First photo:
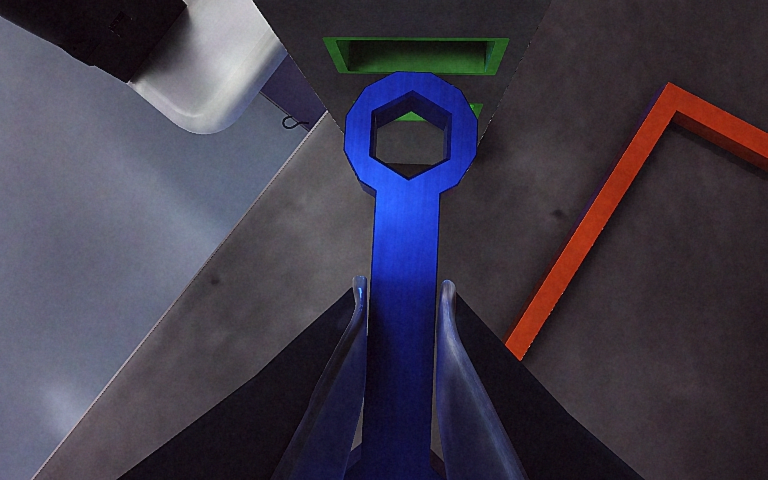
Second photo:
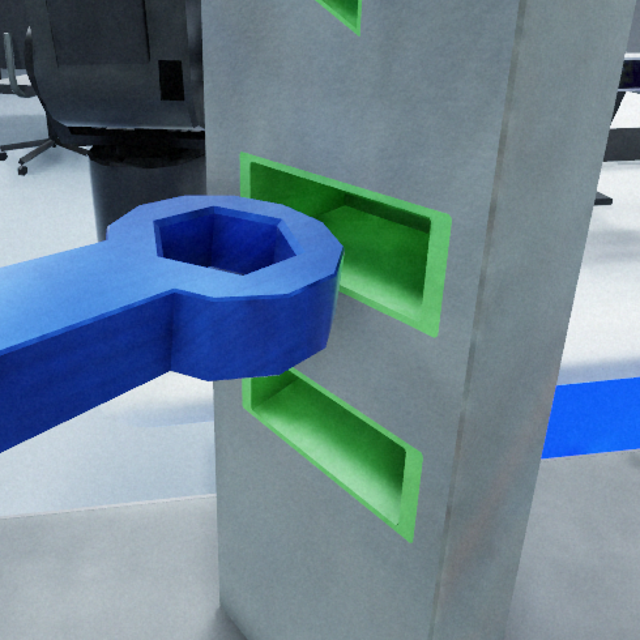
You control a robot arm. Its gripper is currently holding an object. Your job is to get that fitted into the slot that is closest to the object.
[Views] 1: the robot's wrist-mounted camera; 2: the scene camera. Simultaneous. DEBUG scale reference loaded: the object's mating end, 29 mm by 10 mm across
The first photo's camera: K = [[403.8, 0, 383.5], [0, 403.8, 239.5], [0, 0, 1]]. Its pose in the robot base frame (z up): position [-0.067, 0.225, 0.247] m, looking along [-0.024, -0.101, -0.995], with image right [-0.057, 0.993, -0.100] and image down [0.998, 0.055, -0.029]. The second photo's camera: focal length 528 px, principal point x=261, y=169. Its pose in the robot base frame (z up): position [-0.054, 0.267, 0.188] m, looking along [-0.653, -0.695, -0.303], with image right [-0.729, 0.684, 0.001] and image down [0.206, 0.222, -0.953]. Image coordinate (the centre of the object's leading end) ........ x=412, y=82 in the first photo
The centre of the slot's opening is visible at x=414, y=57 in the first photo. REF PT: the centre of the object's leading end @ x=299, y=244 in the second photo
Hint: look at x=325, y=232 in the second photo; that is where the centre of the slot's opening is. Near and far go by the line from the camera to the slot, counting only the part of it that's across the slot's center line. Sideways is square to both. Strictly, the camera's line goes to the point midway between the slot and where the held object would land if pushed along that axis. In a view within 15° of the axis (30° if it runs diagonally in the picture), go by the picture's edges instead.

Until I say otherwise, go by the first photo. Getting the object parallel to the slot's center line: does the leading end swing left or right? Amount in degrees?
0°
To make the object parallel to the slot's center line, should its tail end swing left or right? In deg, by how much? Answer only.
0°
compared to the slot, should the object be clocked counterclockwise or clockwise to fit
counterclockwise
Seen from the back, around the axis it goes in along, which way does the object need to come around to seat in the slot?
Counterclockwise
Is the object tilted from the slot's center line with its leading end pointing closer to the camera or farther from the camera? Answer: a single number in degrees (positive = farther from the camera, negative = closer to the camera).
4
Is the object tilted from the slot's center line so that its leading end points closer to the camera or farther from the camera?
Farther
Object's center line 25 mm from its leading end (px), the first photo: x=407, y=187
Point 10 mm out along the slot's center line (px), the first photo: x=412, y=100
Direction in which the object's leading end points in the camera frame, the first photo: [0.05, -0.99, 0.09]
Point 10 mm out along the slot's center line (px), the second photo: x=279, y=252
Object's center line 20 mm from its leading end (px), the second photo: x=188, y=283
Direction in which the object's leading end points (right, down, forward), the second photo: [0.72, -0.14, 0.68]
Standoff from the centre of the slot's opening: 5.7 mm
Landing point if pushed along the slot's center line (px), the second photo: x=324, y=233
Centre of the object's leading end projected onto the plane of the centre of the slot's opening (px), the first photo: x=414, y=58
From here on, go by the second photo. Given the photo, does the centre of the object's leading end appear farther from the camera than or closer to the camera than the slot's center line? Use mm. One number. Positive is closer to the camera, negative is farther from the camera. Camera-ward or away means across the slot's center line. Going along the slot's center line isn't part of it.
-0.2
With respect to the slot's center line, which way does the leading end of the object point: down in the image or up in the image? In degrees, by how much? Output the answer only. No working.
3° down
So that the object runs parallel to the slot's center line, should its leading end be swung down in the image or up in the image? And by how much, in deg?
3° up
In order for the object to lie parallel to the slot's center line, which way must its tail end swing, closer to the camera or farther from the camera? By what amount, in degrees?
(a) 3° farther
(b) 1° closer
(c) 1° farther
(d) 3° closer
a
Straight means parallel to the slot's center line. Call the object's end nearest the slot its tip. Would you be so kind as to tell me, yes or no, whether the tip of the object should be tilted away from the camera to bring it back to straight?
No
